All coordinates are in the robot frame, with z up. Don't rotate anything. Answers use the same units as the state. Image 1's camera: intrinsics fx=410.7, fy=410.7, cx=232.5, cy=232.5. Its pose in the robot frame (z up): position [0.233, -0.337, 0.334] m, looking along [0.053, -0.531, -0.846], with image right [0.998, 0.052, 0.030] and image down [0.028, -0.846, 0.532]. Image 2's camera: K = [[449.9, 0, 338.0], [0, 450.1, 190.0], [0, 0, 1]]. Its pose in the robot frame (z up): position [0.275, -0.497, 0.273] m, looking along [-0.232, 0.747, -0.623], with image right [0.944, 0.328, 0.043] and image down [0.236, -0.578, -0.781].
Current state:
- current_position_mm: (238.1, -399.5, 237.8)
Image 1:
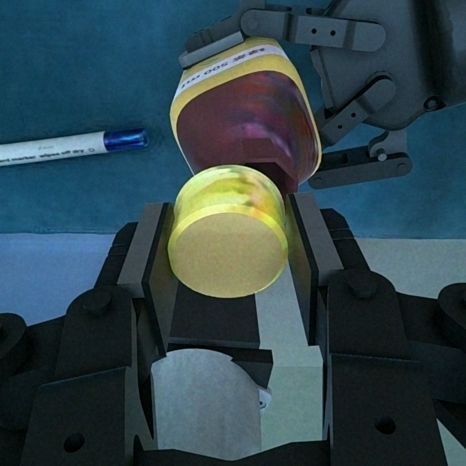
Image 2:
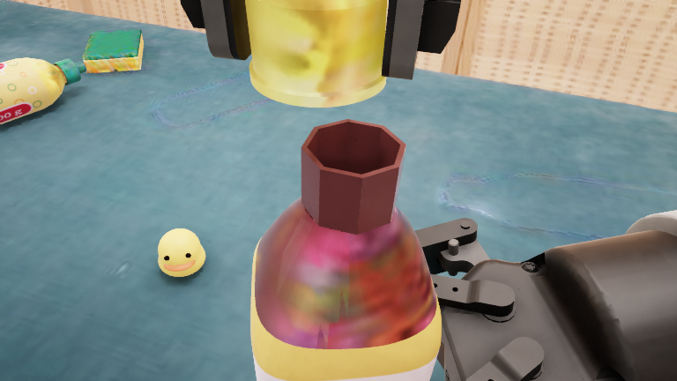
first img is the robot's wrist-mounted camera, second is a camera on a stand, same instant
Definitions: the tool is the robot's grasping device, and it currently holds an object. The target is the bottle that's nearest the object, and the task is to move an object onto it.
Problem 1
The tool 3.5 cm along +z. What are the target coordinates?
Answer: (238.1, -399.5, 272.8)
